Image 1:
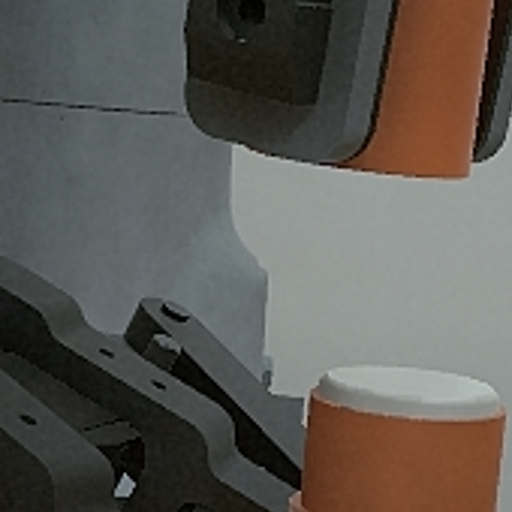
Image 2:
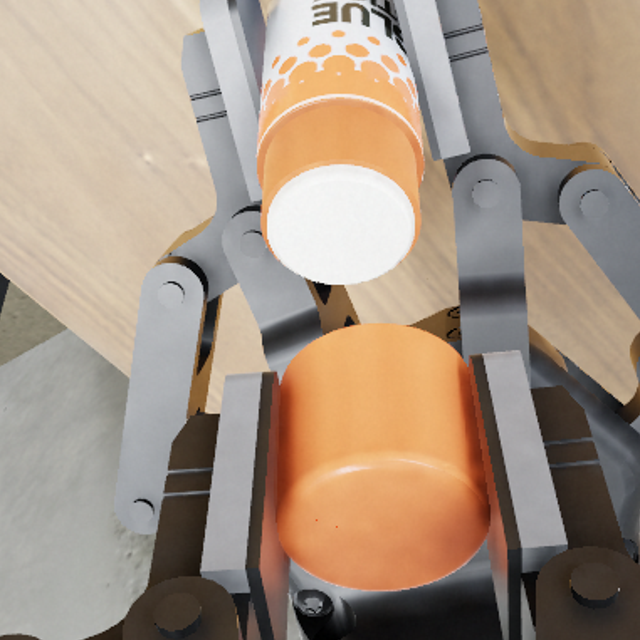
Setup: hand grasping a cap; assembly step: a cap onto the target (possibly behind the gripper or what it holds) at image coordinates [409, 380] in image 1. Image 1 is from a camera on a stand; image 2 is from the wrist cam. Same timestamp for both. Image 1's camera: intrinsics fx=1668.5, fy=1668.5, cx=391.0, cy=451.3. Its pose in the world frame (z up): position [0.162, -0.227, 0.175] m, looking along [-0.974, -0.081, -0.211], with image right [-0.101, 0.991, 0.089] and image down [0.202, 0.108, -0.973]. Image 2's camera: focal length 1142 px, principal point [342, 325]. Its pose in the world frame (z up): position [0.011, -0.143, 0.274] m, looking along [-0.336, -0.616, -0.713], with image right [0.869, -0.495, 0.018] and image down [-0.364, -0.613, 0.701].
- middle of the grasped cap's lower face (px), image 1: [357, 162]
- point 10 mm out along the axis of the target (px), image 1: [416, 300]
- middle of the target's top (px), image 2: [341, 235]
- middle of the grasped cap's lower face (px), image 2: [376, 394]
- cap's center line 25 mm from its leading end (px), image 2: [383, 535]
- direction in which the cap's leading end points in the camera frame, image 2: [-0.02, -0.66, 0.75]
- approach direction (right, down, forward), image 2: [-0.02, -0.70, 0.71]
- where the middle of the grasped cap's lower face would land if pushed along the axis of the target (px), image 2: [369, 271]
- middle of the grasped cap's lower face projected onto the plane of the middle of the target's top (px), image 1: [339, 373]
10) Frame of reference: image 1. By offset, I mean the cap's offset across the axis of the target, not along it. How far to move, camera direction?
0.8 mm toward the camera.
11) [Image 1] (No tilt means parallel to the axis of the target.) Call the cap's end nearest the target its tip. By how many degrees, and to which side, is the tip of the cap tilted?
2° to the left
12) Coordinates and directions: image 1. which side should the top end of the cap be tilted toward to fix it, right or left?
left
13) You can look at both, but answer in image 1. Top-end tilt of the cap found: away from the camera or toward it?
The top end is tilted 2° toward the camera.
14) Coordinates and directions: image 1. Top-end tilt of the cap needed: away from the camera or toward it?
The top end needs tilting 2° away from the camera.
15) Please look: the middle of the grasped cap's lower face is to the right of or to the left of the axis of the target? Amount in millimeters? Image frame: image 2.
right, 4.1 mm
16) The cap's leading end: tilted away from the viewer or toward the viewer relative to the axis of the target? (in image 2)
away
